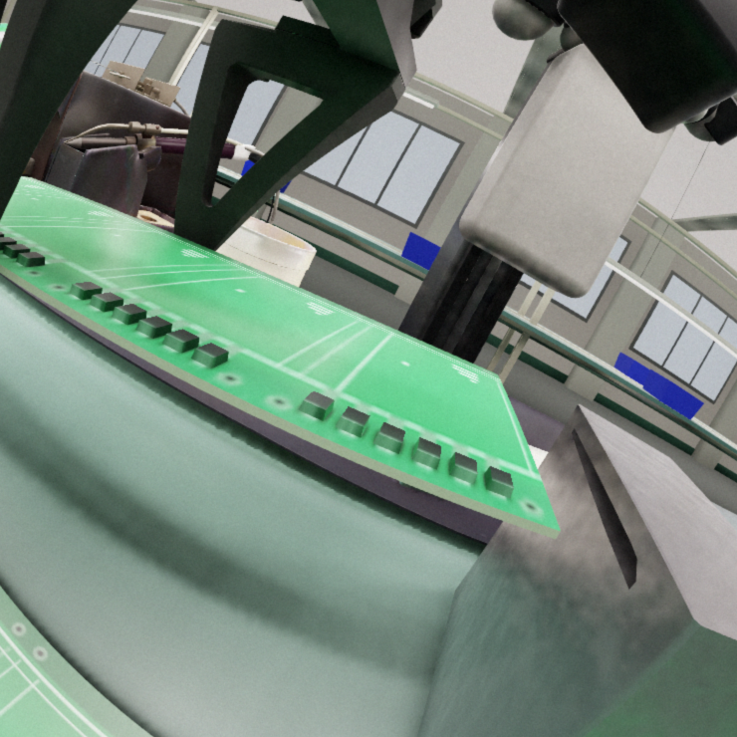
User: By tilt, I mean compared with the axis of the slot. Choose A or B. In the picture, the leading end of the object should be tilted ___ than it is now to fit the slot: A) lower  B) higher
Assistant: A

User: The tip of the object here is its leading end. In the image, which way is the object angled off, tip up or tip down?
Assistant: Tip up

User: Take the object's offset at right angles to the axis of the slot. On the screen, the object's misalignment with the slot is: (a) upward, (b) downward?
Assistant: (a) upward

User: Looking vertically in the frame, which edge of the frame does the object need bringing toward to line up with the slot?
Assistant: The bottom edge

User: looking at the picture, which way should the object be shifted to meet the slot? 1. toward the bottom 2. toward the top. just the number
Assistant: 1

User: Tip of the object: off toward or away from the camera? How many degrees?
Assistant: Away, 8°

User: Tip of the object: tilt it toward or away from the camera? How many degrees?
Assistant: Toward, 8°

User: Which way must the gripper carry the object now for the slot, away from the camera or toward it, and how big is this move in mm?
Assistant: Away from the camera, 6.6 mm.

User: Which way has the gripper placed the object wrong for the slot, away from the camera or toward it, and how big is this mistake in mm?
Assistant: Toward the camera, 6.6 mm.

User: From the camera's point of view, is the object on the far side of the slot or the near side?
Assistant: The near side
